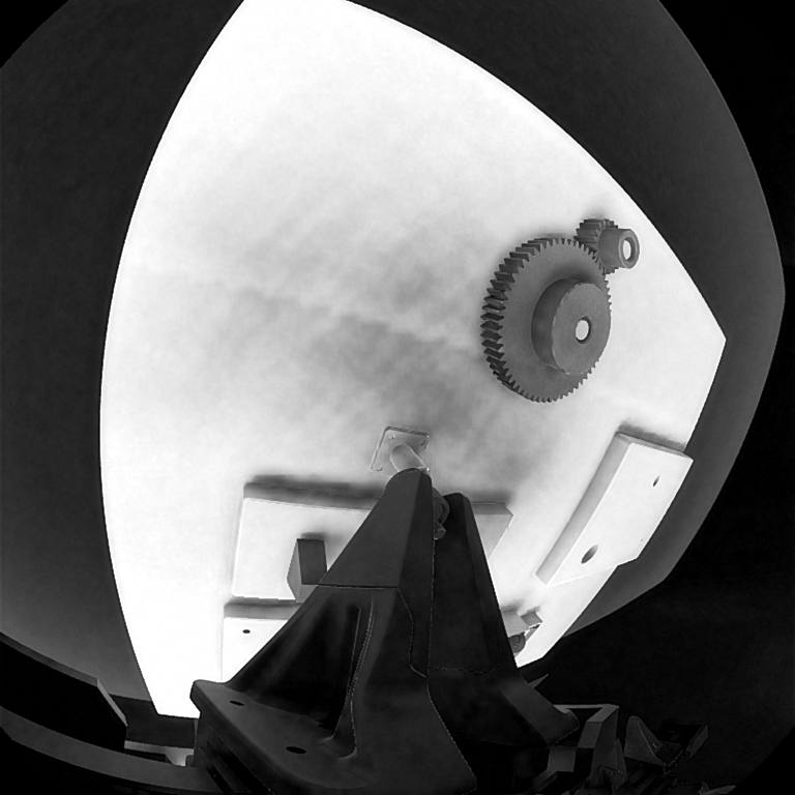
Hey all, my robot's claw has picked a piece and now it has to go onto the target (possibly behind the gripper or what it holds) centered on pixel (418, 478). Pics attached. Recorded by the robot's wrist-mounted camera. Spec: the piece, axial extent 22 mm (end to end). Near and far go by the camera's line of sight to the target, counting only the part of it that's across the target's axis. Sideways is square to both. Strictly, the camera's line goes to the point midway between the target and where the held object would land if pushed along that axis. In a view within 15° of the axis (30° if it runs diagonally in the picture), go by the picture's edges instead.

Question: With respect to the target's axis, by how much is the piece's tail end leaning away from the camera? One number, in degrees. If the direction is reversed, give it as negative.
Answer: 0.0
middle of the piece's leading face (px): (406, 487)
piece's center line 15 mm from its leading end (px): (427, 517)
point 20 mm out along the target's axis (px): (448, 516)
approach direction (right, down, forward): [-0.36, -0.35, 0.86]
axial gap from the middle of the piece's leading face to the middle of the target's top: 3 mm
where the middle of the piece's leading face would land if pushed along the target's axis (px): (402, 482)
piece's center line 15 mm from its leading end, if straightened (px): (427, 517)
